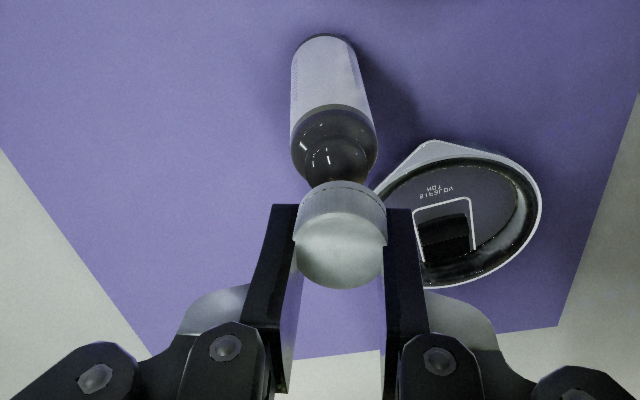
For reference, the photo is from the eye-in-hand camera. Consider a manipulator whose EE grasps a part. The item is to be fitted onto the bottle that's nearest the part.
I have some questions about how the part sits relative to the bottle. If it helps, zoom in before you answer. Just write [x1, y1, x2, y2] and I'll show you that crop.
[240, 130, 430, 320]
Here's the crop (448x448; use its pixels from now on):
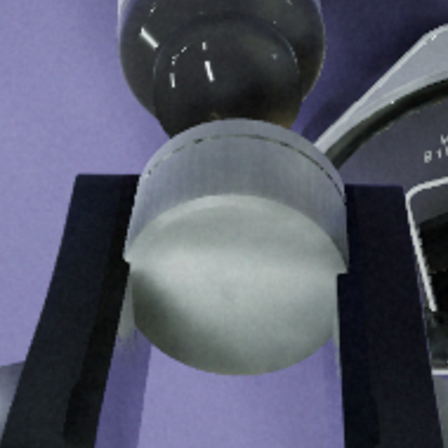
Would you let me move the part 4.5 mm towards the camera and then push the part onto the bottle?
Not yet. Swing the part's back end 6 deg right and 10 deg away from the camera, pivoting on its leading end. Then make that move, and guide it straight on.
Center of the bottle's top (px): (228, 101)
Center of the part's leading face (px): (240, 210)
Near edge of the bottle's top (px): (220, 39)
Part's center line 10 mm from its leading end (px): (236, 269)
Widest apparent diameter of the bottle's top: 149 px
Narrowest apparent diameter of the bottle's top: 119 px
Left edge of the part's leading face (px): (135, 217)
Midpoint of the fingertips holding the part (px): (240, 253)
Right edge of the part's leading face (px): (347, 203)
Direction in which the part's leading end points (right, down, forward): [0.08, -0.51, 0.86]
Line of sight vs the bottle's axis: 37 deg
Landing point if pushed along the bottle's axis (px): (230, 133)
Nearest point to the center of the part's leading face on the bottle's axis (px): (237, 177)
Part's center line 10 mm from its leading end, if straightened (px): (249, 282)
